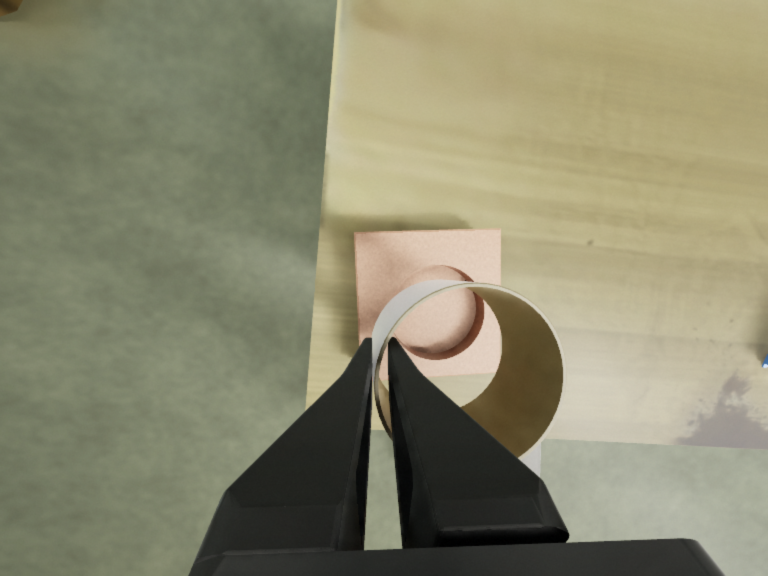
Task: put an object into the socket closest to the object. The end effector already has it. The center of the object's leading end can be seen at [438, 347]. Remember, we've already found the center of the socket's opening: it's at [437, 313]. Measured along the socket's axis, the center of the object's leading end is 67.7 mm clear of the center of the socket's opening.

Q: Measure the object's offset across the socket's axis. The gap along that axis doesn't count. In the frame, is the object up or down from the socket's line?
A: It's down from the line in the frame.
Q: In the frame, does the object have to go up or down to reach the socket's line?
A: It has to go up in the frame.
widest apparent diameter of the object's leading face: 137 px
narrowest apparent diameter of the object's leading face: 131 px
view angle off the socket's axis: 19 degrees
